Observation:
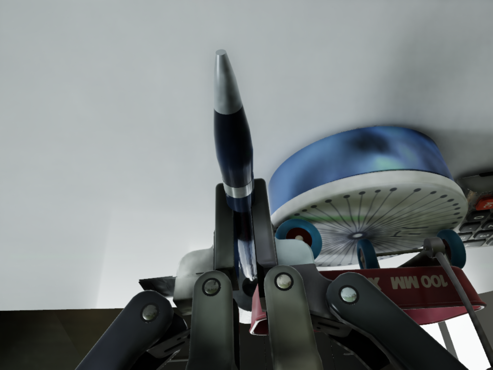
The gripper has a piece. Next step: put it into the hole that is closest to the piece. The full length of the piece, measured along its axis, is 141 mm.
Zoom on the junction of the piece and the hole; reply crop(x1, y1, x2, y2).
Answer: crop(190, 210, 290, 310)
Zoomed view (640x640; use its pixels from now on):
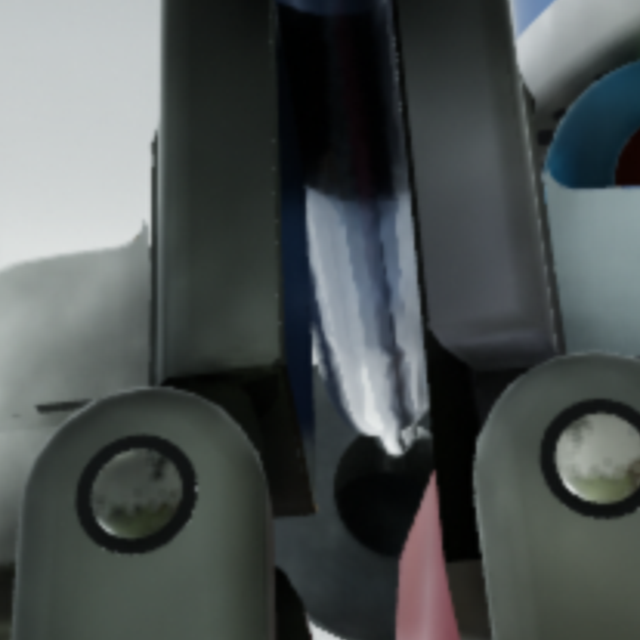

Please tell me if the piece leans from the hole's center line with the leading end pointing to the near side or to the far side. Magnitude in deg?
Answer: Near side, 1 degree

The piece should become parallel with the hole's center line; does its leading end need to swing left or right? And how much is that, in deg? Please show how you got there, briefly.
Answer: Leading end at [396, 435]
50 mm back along its center line: [360, 178]
If it were straight, that would be at [465, 219]
The difference has a component of 112.4 px left
At about 14.35 px/mm, that's 112.4 / 14.35 = 7.8 mm
Its rear end leans asin(7.8 / 50) = 9° that way, so its leading end points right
Final answer: Left, 9 degrees

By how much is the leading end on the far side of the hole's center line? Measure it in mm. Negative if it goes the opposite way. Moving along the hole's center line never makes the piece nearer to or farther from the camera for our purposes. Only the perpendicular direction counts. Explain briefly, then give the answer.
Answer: Leading end at [396, 435], hole at [397, 489]
Gap along the axis ≈ 6.3 mm
Pushed straight in, it lands at [389, 456]
Its miss has a component of 28.0 px to the far side
Scale that way ≈ 10.85 px/mm
Offset = 28.0 / 10.85 = 2.6 mm
Final answer: +2.6
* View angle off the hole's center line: 16 degrees
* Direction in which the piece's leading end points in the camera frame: [0.06, 0.59, 0.80]
